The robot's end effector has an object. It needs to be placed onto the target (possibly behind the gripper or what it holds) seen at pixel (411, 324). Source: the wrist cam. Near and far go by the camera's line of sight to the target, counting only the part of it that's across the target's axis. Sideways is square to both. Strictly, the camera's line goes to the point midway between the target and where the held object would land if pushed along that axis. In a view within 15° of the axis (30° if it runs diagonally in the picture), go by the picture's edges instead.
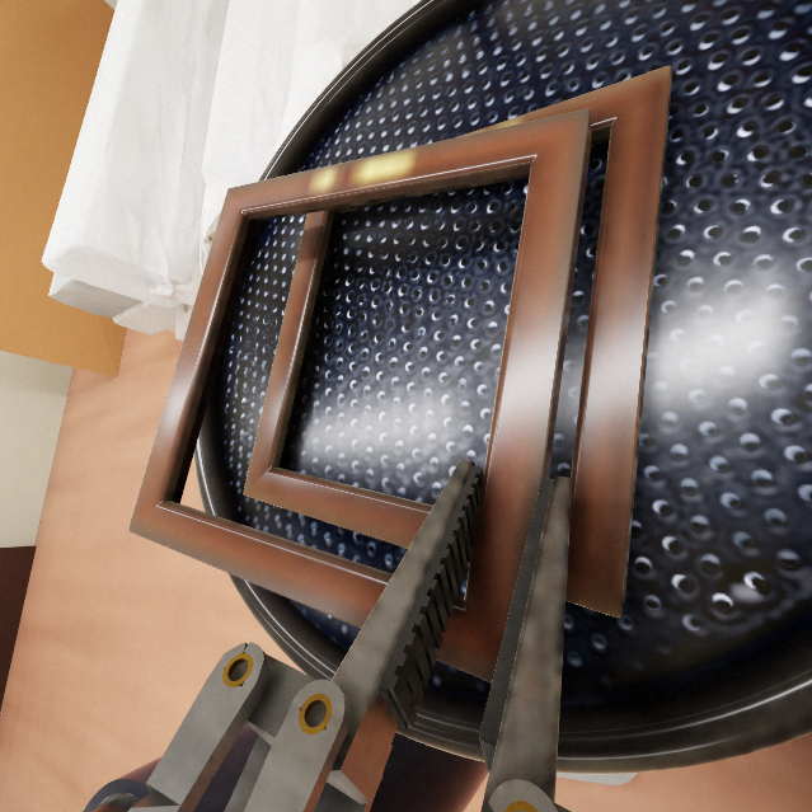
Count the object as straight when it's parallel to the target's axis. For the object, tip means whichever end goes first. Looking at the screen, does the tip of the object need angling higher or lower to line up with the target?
Higher

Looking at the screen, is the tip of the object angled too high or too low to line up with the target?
Too low

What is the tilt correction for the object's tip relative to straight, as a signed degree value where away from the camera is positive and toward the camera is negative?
-6°

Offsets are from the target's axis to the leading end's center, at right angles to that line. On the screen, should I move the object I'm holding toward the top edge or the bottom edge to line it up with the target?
top

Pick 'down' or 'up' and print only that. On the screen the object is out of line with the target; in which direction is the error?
down

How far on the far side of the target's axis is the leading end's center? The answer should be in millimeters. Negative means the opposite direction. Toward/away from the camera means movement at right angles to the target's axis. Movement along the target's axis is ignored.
11.1
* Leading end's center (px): (342, 365)
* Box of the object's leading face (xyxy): [157, 142, 591, 673]
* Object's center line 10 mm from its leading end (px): (328, 357)
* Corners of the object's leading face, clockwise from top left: (248, 206), (591, 142), (524, 673), (157, 530)
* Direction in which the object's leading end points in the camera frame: [0.42, 0.23, 0.88]
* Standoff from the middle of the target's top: 13.7 mm
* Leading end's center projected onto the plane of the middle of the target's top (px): (362, 374)
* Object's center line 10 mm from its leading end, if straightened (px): (325, 357)
